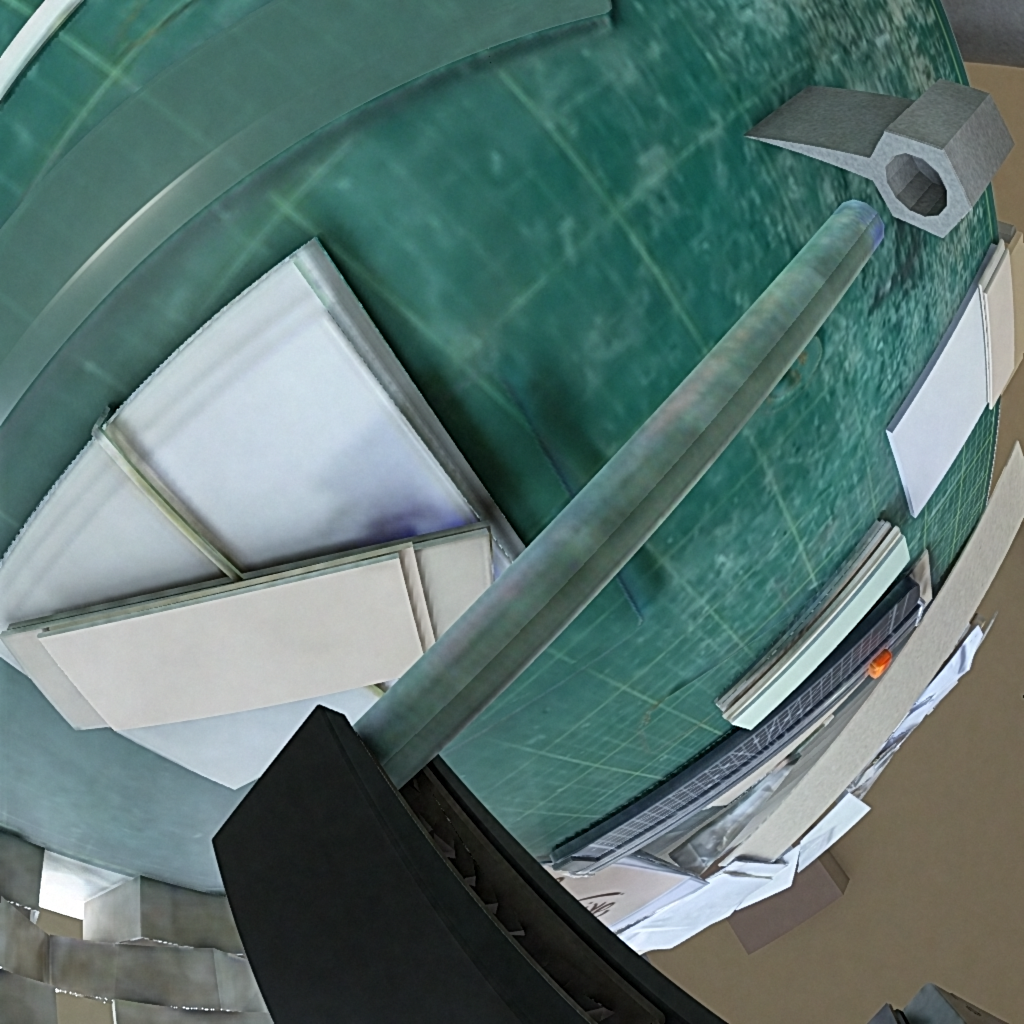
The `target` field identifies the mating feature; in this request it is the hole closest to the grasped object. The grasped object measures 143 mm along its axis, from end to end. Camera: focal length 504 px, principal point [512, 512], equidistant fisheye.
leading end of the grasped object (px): [862, 220]
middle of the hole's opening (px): [916, 185]
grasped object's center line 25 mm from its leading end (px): [808, 289]
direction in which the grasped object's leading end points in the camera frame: [0.69, -0.72, 0.08]
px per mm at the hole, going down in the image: 4.9
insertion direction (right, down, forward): [0.71, -0.69, -0.16]
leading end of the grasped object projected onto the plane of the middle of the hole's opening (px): [916, 162]
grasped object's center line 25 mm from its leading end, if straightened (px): [788, 299]

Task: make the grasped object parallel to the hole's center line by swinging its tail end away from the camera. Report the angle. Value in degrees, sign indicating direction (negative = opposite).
13

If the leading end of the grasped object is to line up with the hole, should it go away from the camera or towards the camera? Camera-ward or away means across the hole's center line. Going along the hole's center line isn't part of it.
away

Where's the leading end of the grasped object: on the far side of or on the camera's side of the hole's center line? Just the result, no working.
camera's side
